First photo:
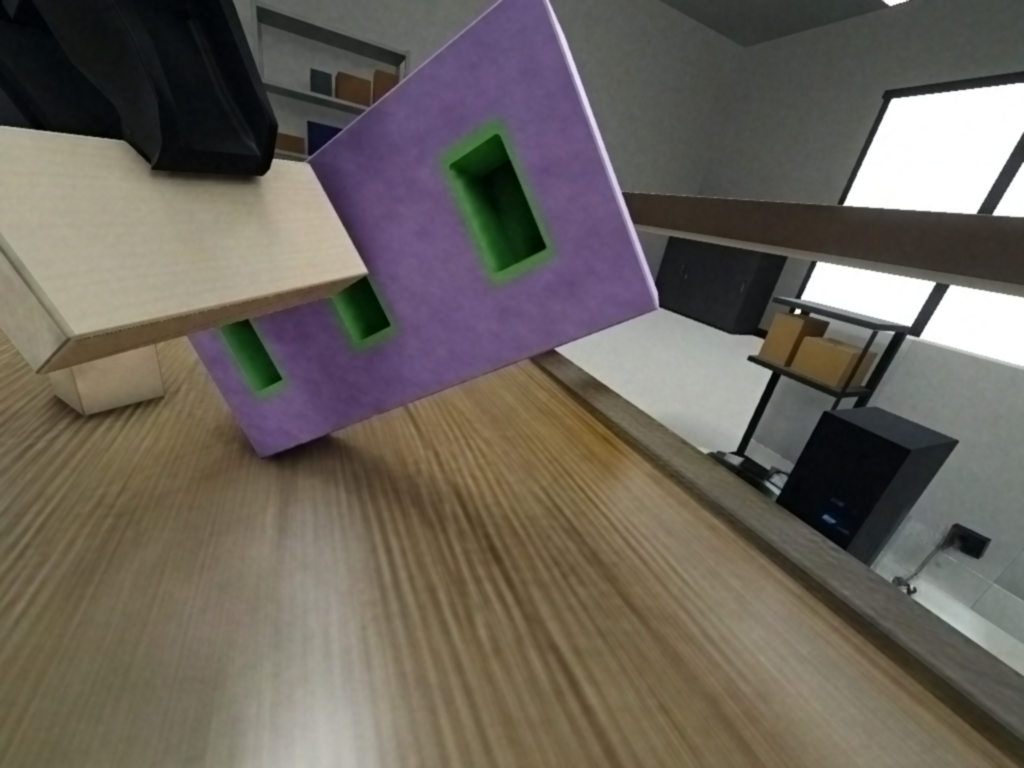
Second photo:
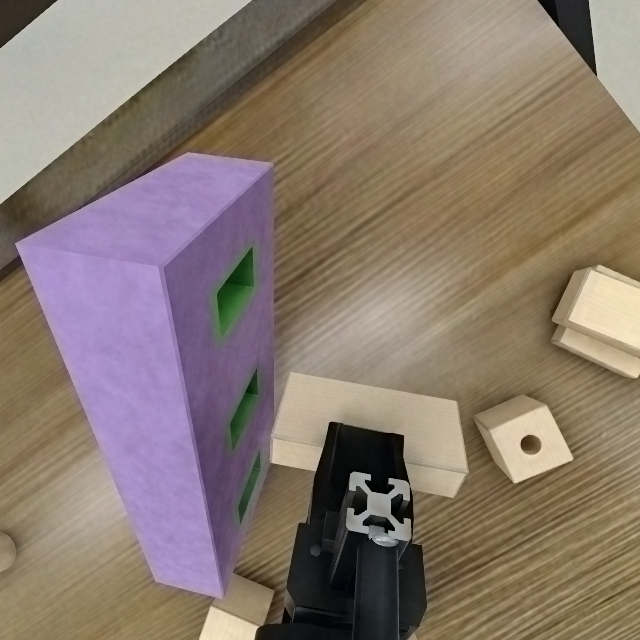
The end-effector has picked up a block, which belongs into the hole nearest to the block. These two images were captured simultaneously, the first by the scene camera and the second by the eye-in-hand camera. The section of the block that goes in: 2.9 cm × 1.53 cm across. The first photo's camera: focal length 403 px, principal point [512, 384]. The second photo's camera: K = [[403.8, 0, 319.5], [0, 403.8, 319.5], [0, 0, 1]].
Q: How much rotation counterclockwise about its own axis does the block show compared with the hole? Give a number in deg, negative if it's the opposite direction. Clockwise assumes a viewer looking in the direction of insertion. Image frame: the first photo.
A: 0
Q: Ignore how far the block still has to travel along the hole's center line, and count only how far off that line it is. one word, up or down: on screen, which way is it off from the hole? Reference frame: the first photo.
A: up
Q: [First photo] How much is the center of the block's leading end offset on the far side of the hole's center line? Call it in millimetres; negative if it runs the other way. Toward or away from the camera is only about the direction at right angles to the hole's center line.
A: -9.6
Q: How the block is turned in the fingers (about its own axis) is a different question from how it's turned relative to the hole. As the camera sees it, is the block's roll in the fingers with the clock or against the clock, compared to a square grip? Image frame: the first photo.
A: with the clock
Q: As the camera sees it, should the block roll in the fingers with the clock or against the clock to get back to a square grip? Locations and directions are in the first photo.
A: against the clock
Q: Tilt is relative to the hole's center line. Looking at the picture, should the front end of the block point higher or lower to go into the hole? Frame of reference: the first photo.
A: lower
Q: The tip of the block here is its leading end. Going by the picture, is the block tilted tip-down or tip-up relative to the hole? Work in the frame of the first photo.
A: tip-up
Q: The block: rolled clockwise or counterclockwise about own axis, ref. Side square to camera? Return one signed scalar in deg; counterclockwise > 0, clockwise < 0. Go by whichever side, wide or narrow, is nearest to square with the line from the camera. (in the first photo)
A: 23
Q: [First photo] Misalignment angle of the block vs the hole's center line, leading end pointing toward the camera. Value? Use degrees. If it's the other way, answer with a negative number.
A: 1
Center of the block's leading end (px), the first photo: [322, 232]
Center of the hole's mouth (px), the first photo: [350, 291]
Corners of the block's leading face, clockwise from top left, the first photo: [274, 193], [310, 161], [370, 273], [333, 296]
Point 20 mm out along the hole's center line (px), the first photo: [301, 300]
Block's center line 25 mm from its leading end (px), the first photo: [233, 239]
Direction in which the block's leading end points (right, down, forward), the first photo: [0.33, -0.38, 0.86]
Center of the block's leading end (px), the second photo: [279, 415]
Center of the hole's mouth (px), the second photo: [245, 408]
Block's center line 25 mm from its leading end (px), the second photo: [351, 428]
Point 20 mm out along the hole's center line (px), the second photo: [294, 418]
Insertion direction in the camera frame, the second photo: [-0.98, -0.17, 0.12]
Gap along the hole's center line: 17.4 mm
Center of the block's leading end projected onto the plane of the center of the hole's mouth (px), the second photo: [231, 405]
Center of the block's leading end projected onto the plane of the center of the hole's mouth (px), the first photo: [365, 233]
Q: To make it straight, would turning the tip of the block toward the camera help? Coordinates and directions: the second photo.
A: No
